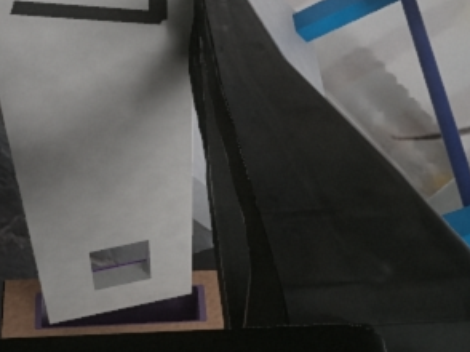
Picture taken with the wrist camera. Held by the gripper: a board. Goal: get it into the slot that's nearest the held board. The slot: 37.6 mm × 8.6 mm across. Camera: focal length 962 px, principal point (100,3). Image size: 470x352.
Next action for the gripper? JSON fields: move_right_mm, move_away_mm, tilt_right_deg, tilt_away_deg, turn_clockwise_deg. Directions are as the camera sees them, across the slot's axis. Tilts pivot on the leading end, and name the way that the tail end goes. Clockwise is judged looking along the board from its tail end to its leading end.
{"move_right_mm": 0.0, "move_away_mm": 0.2, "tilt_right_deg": -1, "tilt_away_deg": -1, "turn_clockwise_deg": 10}

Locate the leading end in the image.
(118,299)

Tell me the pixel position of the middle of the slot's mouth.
(119,306)

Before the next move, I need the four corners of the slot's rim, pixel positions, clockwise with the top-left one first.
(41,293), (197,286), (200,320), (40,327)

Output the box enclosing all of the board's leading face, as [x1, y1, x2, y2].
[46, 274, 191, 324]

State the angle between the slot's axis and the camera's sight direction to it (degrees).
25.2°

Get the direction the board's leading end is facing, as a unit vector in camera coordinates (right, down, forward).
[0.06, 0.69, 0.72]

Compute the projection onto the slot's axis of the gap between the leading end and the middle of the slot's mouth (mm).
4.4 mm

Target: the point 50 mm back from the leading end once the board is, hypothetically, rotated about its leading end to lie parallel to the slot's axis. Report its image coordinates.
(102,185)

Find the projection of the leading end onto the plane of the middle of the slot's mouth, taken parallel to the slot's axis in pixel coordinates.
(120,307)
